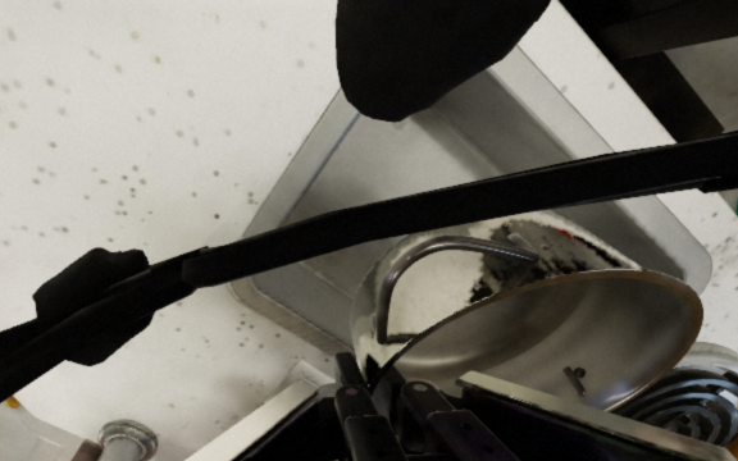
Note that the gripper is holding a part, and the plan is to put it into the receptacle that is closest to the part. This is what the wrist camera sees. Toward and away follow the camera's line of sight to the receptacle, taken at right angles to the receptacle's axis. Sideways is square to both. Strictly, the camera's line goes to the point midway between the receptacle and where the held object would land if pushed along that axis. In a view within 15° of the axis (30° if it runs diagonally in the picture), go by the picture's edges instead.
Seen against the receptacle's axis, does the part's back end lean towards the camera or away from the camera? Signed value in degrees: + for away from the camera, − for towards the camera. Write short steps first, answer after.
If it were straight, the part would be seen about 35° from end-on
It's seen about 50° from end-on
Its back end leans 50 - 35 = 15° away from the camera, so its leading end points towards the camera
Answer: 15
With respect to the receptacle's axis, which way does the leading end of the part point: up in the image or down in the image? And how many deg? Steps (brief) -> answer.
Leading end at [454, 294]
50 mm back along its center line: [499, 368]
If it were straight, that would be at [503, 344]
The difference has a component of 20.8 px down in the image
At about 2.44 px/mm, that's 20.8 / 2.44 = 8.5 mm
Its back end leans asin(8.5 / 50) = 10° that way, so its leading end points up in the image
Answer: 10 deg up
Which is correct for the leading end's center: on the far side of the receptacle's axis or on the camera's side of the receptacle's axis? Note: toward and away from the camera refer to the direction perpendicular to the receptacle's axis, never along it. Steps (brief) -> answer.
Leading end at [454, 294], receptacle at [466, 280]
Gap along the axis ≈ 24.0 mm
Pushed straight in, it lands at [437, 277]
Its miss has a component of 21.3 px towards the camera
Scale that way ≈ 1.42 px/mm
Offset = 21.3 / 1.42 = 15.0 mm
Answer: Camera's side
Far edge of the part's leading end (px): [500, 331]
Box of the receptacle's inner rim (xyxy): [240, 9, 693, 435]
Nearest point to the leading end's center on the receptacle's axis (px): [486, 297]
